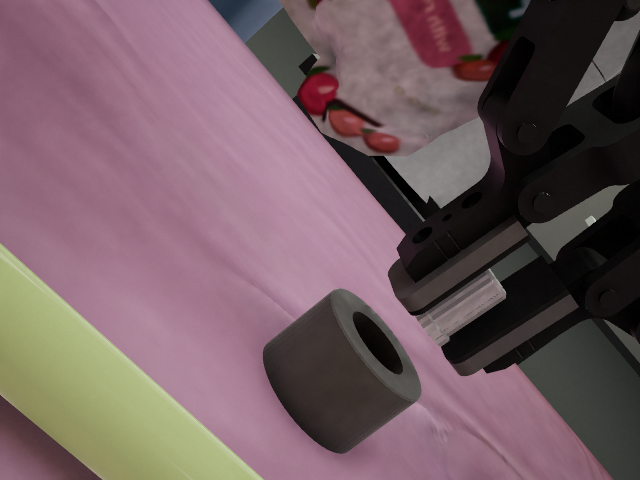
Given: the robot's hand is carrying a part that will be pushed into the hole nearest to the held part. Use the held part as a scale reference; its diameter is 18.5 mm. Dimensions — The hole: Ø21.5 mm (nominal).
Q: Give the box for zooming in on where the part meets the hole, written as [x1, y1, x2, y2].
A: [330, 230, 520, 420]
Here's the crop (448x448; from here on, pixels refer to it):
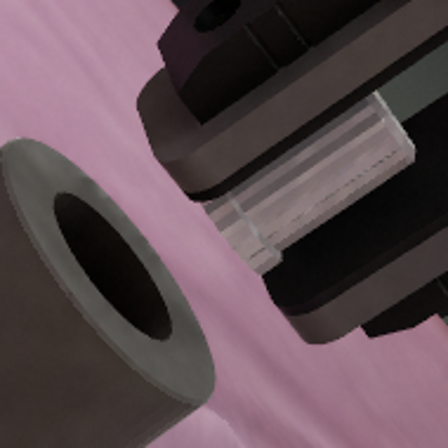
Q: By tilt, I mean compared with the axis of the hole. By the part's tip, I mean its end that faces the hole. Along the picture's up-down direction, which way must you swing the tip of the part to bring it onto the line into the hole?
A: Downward
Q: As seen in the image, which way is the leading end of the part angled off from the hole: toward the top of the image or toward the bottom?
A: top
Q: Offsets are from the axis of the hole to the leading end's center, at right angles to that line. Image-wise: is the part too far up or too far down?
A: Too far down
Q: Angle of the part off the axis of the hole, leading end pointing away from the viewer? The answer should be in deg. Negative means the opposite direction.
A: -6
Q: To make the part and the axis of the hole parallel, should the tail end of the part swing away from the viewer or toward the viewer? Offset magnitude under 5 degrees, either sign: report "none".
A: Toward
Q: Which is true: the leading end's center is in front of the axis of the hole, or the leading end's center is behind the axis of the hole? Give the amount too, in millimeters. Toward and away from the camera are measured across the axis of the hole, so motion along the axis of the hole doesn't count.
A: 3.4 mm behind
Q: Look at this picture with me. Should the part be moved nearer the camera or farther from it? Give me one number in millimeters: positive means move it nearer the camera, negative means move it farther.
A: +3.4 mm
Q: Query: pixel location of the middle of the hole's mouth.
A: (113, 265)
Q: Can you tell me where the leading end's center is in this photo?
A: (215, 210)
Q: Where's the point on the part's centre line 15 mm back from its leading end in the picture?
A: (320, 138)
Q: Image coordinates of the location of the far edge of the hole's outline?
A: (133, 250)
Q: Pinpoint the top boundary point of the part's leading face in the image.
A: (171, 145)
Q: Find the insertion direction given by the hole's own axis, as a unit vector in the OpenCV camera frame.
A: [-0.74, 0.61, 0.27]
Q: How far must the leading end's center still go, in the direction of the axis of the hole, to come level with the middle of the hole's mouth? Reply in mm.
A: 13.3 mm
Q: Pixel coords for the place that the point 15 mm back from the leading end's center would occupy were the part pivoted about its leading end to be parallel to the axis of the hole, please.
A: (315, 134)
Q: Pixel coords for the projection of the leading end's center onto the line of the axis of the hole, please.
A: (199, 199)
